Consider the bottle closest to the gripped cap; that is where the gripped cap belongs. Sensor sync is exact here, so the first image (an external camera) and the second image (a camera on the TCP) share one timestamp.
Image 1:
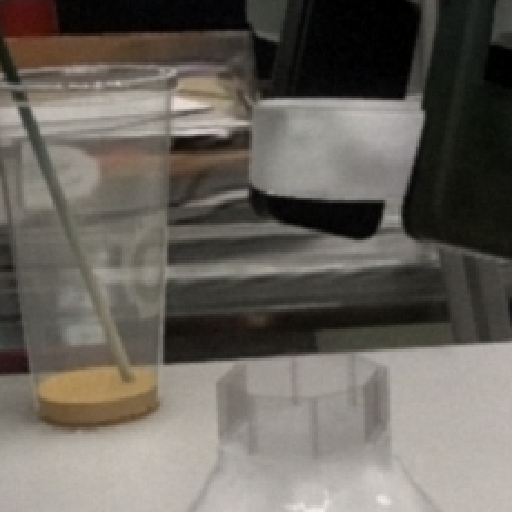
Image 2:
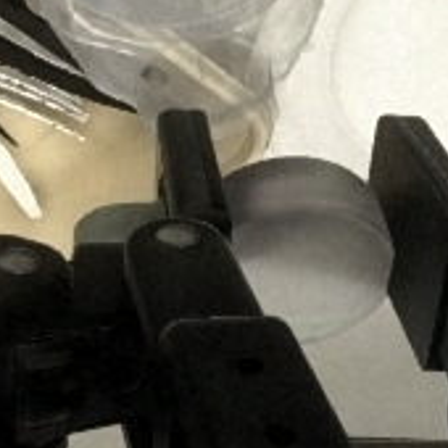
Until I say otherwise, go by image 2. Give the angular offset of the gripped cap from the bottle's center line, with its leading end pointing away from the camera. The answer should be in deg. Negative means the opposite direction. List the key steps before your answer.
If it were straight, the gripped cap would be seen about 50° from end-on
It's seen about 45° from end-on
Its back end leans 50 - 45 = 5° nearer to the camera, so its leading end points further from the camera
Answer: 5

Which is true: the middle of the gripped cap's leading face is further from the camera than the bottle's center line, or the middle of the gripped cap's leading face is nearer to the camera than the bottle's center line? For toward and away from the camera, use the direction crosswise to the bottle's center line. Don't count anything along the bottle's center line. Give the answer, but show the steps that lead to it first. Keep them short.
Image 2: leading end at (282, 226), bottle at (208, 126)
Image 1: leading end at (357, 190), bottle at (302, 374)
Let g be the gap along the axis, d the offset away from image 2's camera, and s the offset to the right in image 2
s ≈ 8.8 mm
In image 2 it looks 17.0 mm out along the axis: 0.7 g + 0.71 d - 0.02 s = 17.0
In image 1 it looks 24.7 mm out along the axis: 0.96 g - 0.23 d - 0.17 s = 24.7
Solving: g = 26.8 mm, d = -2.2 mm
Answer: nearer
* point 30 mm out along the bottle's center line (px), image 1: (294, 165)
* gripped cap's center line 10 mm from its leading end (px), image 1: (359, 118)
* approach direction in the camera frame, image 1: [0.02, 0.99, 0.12]
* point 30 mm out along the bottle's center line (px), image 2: (230, 261)
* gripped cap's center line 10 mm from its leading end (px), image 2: (292, 273)
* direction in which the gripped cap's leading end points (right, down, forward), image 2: [0.01, -0.64, 0.77]
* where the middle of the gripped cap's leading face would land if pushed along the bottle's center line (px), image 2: (257, 107)
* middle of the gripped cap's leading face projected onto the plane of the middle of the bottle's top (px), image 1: (363, 377)
